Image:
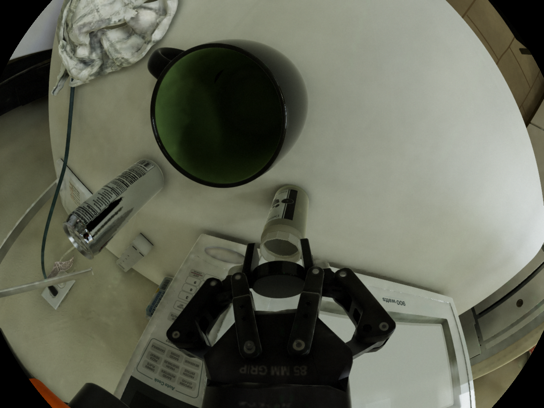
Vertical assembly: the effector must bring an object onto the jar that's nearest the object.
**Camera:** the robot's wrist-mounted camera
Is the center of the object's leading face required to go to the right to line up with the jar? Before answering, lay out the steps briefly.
Leading end at (279, 275), jar at (280, 253)
Gap along the axis ≈ 24.2 mm
Pushed straight on, it lands at (283, 253)
Its miss has a component of 3.7 px to the right
Scale that way ≈ 1.11 px/mm
Offset = 3.7 / 1.11 = 3.3 mm
Final answer: no
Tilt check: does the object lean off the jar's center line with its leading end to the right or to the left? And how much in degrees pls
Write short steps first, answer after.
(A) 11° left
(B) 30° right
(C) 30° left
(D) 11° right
Leading end at (279, 275)
10 mm back along its center line: (279, 285)
If it were straight, that would be at (277, 285)
The difference has a component of 2.4 px to the right
At about 1.26 px/mm, that's 2.4 / 1.26 = 1.9 mm
Its back end leans asin(1.9 / 10) = 11° that way, so its leading end points to the left
Final answer: A
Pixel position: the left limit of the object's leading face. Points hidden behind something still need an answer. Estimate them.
(252, 273)
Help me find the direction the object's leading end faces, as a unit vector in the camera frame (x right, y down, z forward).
[0.01, -0.65, 0.76]
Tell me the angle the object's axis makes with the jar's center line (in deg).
12
